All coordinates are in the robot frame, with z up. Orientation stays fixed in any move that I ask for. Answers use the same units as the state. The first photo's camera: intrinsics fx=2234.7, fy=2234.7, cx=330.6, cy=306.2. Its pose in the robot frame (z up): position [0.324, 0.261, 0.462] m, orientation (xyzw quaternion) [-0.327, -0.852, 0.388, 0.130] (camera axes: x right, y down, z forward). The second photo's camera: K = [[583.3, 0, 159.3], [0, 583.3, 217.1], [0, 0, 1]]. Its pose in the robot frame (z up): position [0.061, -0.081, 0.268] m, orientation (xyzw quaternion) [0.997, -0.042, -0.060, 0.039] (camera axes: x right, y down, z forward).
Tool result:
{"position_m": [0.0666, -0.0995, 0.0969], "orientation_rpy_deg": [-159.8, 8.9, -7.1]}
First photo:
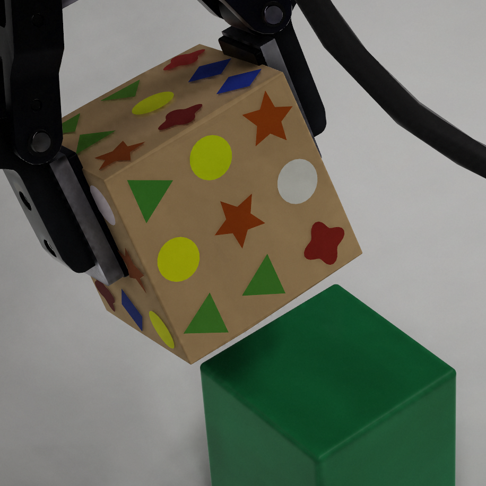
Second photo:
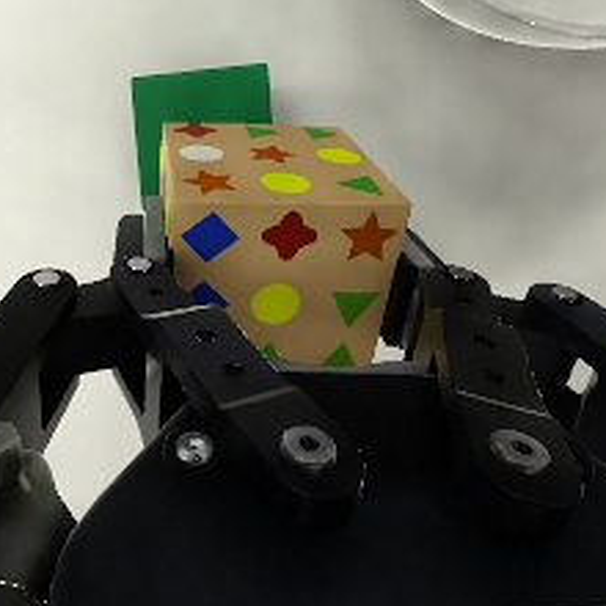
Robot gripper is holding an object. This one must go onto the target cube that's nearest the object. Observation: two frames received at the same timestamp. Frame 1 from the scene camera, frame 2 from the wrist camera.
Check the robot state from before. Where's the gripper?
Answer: [0.0666, -0.0995, 0.0969]
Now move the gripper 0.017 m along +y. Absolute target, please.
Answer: [0.0666, -0.0825, 0.0969]
